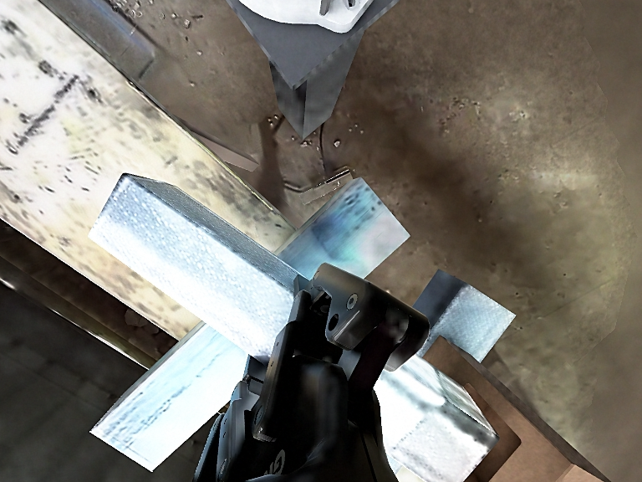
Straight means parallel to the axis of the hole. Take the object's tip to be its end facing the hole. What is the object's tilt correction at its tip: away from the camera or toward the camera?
The tip needs 11.2° away from the camera.
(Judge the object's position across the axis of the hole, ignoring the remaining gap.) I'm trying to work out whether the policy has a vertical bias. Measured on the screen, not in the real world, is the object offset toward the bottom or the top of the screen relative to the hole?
Bottom
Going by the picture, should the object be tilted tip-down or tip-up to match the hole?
tip-up
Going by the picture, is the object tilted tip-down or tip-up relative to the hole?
tip-down
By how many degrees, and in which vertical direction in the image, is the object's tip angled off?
6.2° down
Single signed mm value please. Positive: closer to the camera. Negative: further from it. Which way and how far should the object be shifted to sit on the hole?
-1.4
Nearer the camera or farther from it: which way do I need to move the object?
Farther from it.
